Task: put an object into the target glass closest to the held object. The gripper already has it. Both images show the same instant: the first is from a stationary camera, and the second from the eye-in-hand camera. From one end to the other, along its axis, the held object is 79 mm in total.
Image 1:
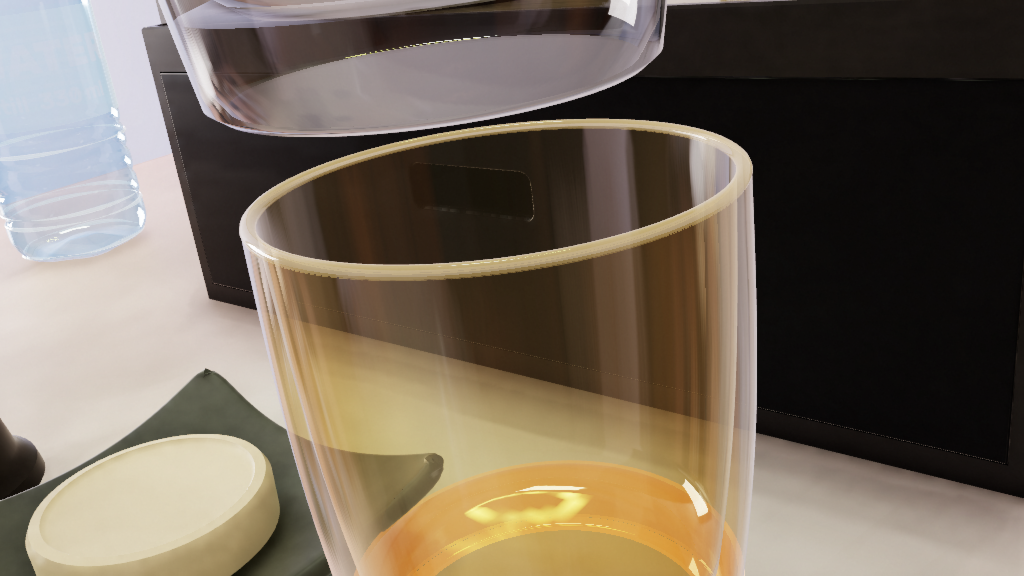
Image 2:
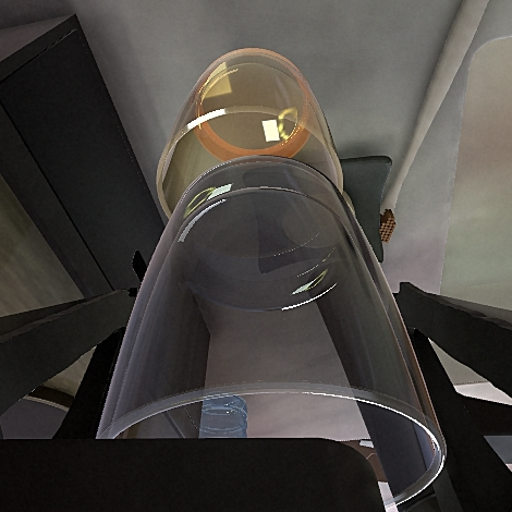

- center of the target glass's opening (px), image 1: (493, 177)
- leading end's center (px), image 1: (435, 79)
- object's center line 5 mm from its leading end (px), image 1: (430, 42)
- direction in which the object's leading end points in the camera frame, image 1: [0.12, 0.91, 0.39]
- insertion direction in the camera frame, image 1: [0.12, 0.92, 0.37]
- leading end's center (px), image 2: (261, 226)
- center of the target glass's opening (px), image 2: (250, 193)
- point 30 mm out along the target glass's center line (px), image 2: (248, 248)
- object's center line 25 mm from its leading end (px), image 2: (263, 278)
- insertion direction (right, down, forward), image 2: [-0.01, -0.60, 0.80]
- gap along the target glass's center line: 14.6 mm
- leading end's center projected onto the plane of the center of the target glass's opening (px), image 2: (261, 202)
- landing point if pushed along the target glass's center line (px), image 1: (450, 182)
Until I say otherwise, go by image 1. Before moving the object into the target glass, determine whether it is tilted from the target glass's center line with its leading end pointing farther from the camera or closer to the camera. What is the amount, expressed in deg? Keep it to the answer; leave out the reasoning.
1.3° farther
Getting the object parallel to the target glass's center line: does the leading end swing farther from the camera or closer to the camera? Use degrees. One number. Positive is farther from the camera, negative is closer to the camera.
-1.3
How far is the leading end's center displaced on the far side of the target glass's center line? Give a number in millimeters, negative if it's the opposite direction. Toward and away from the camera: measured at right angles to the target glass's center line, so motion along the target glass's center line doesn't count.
+0.6
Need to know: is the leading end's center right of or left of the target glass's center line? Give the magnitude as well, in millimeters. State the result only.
6.2 mm left
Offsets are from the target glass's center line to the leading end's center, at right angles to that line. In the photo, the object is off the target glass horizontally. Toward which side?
The left side
